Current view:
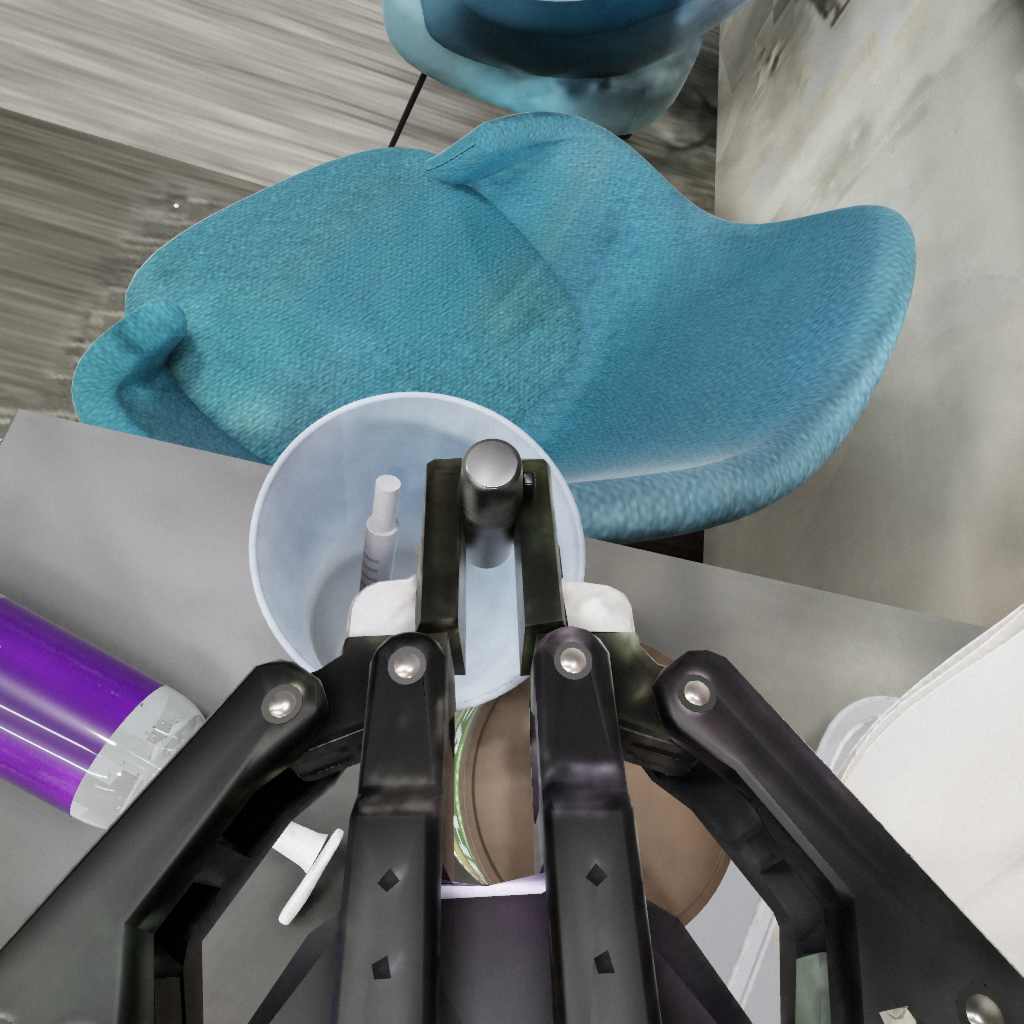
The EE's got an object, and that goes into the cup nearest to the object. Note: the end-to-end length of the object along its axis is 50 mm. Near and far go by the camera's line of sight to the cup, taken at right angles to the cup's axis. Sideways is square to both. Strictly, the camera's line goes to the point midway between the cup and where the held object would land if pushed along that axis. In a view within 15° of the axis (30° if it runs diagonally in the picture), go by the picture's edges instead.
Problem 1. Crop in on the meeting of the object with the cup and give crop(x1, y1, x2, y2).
crop(90, 260, 700, 870)
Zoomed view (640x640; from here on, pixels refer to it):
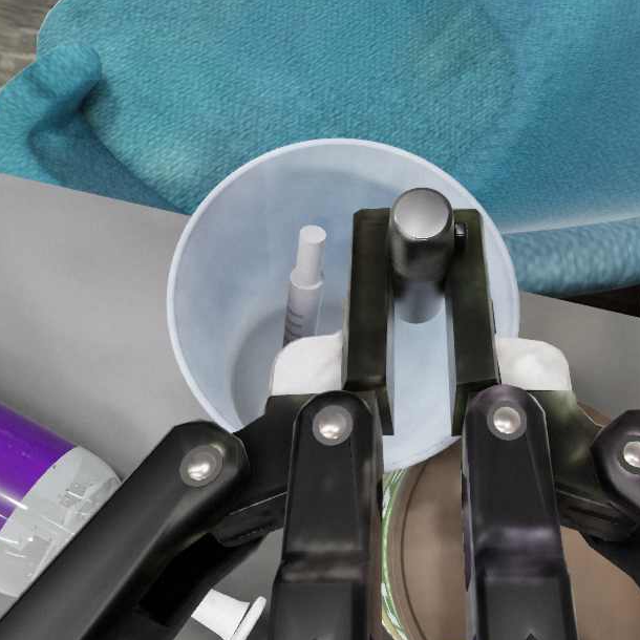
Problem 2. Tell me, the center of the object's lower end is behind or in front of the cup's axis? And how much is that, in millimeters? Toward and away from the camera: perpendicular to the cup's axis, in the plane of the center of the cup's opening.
in front, 2.9 mm
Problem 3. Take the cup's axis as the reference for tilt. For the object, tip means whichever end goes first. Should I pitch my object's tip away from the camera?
No.
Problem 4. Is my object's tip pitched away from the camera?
Yes.
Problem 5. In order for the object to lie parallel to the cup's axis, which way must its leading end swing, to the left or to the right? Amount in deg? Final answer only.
left, 9°
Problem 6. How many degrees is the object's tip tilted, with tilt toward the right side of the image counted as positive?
9°
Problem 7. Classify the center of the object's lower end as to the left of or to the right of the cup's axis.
right
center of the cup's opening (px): (353, 293)
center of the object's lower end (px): (416, 297)
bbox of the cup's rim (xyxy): [174, 143, 513, 467]
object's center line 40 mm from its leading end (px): (420, 234)
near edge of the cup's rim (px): (264, 447)
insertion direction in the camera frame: [-0.25, 0.34, 0.91]
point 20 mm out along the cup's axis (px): (365, 267)
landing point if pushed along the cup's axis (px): (394, 327)
